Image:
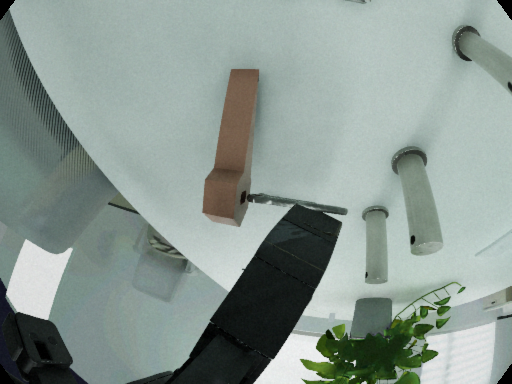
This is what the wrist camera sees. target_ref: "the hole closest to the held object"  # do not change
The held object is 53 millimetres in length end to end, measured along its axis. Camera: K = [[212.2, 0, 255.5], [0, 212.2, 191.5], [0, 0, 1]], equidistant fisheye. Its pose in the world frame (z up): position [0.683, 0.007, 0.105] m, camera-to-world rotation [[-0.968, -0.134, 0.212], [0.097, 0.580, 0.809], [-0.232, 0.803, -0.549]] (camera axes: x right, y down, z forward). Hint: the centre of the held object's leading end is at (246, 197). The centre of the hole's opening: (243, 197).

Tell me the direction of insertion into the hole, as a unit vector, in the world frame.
[1.00, -0.03, 0.00]
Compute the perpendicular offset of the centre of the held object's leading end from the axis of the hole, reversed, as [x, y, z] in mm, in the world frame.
[-0.1, -2.5, 2.0]
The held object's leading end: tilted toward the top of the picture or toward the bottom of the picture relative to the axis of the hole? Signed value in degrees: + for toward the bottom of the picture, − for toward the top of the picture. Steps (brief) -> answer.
Leading end at (246, 197)
50 mm back along its center line: (340, 211)
If it were straight, that would be at (340, 211)
The difference has a component of 0.8 px toward the top of the picture
At about 1.94 px/mm, that's 0.8 / 1.94 = 0.4 mm
Its back end leans asin(0.4 / 50) = 0° that way
Answer: 0
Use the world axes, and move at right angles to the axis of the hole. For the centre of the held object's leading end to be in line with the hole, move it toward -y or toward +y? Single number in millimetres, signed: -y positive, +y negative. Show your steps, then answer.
Move toward the bottom of the picture ≈ 0.4 mm, along [0.01, 0.53, 0.85]
Move further from the camera ≈ -3.2 mm, along [0.02, 0.85, -0.53]
y: 0.4 × 0.53 + -3.2 × 0.85 = -2.5 mm
Answer: 2.5
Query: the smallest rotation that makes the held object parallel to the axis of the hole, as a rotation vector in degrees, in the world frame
[0, 1, 0]
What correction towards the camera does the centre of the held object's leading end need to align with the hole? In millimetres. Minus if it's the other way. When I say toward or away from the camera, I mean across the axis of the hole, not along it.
3.2
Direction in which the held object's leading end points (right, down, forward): [-0.97, -0.14, 0.18]
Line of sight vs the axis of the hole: 76°
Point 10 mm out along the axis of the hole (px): (262, 200)
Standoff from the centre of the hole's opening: 1.1 mm
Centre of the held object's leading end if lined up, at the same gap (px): (245, 197)
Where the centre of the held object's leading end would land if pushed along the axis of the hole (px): (244, 196)
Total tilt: 1°
